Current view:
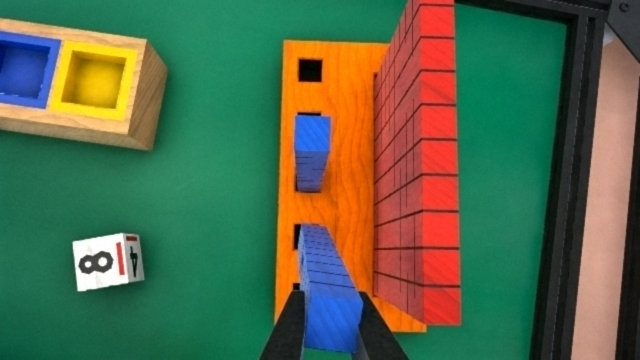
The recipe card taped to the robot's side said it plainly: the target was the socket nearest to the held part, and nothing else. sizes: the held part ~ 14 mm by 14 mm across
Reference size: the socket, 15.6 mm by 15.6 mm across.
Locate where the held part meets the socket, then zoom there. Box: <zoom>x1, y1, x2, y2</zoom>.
<zoom>250, 200, 350, 300</zoom>
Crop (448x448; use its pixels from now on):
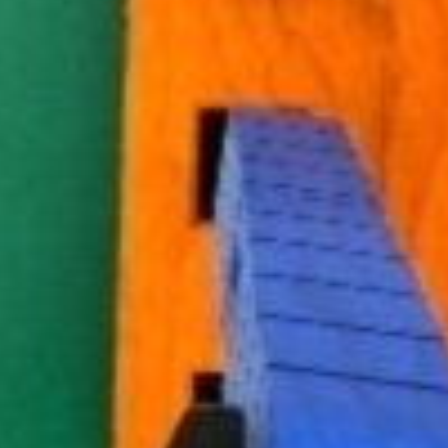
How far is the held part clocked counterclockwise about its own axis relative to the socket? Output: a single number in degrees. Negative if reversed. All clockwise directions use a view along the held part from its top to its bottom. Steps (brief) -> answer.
Across its bottom, its midline runs from (222, 158) to (334, 175)
Matched to the socket, that would run from (222, 166) to (335, 167)
So it's rolled about 7° clockwise
Final answer: -7
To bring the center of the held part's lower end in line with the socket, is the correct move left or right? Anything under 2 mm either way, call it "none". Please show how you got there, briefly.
Bottom at (278, 166), socket at (253, 164)
Gap along the axis ≈ 32.1 mm
Pushed straight in, it lands at (274, 173)
Its miss has a component of 21.0 px right
Scale that way ≈ 7.24 px/mm
Offset = 21.0 / 7.24 = 2.9 mm
Final answer: Left
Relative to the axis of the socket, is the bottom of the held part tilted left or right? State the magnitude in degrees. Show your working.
Bottom at (278, 166)
50 mm back along its center line: (298, 248)
If it were straight, that would be at (287, 152)
The difference has a component of 10.6 px right
At about 9.97 px/mm, that's 10.6 / 9.97 = 1.1 mm
Its top leans asin(1.1 / 50) = 1° that way, so its bottom points left
Final answer: 1 deg left
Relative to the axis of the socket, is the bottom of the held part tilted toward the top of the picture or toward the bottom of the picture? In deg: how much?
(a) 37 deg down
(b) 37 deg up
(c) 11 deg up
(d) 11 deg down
c
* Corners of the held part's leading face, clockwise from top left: (231, 102), (343, 119), (326, 230), (214, 214)
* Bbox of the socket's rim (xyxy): [192, 103, 313, 225]
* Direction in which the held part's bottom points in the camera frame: [-0.06, -0.04, 1.00]
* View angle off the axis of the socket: 2 deg
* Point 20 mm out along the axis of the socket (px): (254, 159)
